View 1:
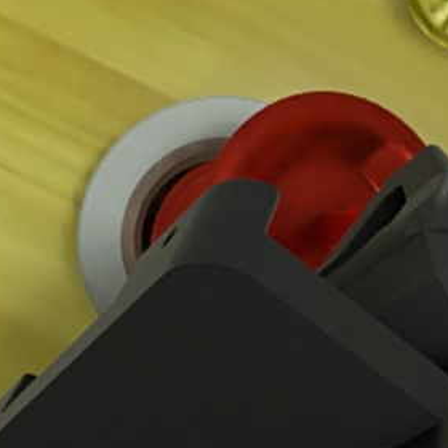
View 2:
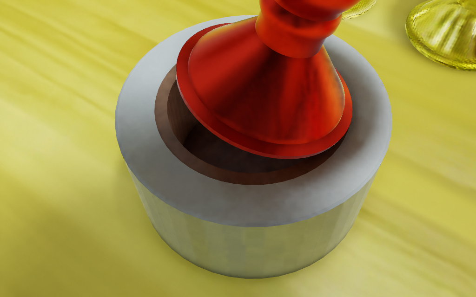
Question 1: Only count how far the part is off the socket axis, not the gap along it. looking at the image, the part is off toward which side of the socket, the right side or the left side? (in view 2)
the right side

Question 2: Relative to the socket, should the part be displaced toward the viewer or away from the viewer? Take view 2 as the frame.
Away from the viewer

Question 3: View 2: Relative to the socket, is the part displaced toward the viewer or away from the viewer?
Toward the viewer

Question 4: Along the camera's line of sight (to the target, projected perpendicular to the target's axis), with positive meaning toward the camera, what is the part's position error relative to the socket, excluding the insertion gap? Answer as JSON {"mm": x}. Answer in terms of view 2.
{"mm": 4}

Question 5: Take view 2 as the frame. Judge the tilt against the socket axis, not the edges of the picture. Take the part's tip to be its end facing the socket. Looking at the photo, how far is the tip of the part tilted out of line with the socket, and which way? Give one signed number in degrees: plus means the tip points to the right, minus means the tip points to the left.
-16°

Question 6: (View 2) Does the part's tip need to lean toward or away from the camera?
It needs to lean away from the camera.

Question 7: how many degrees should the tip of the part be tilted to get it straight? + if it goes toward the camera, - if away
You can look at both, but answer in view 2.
-3°
